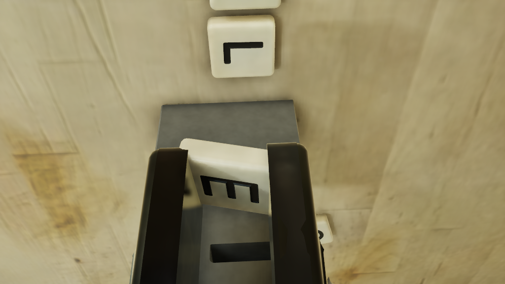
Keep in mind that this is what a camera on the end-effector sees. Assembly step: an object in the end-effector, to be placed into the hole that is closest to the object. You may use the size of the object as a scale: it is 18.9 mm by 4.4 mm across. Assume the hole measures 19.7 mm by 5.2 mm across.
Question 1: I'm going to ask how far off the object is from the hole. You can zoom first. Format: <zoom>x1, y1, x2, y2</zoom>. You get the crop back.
<zoom>130, 54, 360, 284</zoom>
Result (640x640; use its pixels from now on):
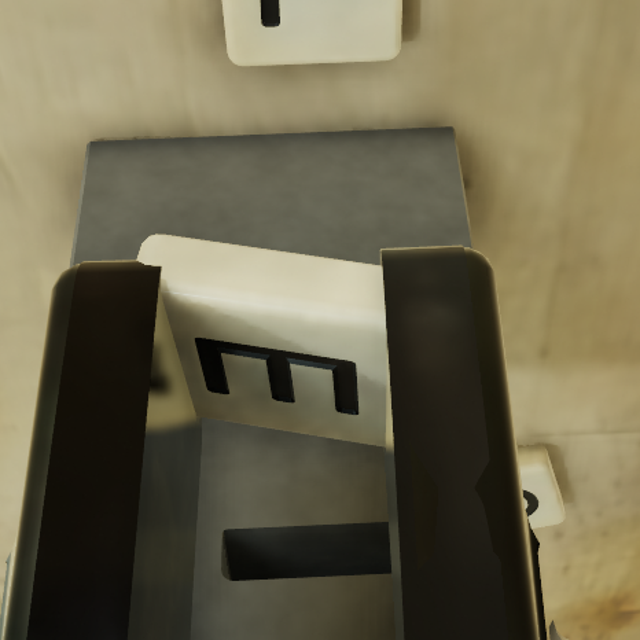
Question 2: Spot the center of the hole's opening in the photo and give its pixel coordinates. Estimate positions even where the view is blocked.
[331, 549]
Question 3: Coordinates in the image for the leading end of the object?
[290, 409]
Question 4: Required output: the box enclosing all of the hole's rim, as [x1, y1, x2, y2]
[220, 519, 444, 581]
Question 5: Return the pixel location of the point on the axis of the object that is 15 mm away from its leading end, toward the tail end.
[276, 308]
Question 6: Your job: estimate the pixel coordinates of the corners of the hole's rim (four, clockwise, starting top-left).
[222, 529], [439, 519], [444, 570], [220, 581]
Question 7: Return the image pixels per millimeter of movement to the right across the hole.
11.2
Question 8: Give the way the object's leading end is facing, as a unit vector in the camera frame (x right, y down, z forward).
[0.03, 0.56, 0.83]
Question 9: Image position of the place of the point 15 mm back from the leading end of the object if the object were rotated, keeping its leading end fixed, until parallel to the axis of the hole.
[280, 279]
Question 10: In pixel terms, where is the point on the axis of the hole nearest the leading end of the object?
[326, 408]
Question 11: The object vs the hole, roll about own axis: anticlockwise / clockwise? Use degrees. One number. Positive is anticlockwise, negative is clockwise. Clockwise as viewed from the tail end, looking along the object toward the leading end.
-13
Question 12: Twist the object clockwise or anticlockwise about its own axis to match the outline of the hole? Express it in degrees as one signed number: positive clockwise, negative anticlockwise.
-13
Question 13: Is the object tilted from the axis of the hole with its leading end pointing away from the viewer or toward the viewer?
Away
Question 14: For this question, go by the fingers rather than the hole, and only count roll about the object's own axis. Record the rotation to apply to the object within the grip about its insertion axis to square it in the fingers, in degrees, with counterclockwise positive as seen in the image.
+12°
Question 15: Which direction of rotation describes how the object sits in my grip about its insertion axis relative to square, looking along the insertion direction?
Clockwise
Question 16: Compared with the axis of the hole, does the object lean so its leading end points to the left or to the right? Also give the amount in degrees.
Right, 1°
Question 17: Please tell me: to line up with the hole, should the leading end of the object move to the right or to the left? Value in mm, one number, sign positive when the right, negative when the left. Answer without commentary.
3
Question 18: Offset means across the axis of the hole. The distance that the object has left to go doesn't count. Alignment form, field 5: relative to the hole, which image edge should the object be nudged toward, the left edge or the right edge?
Right edge
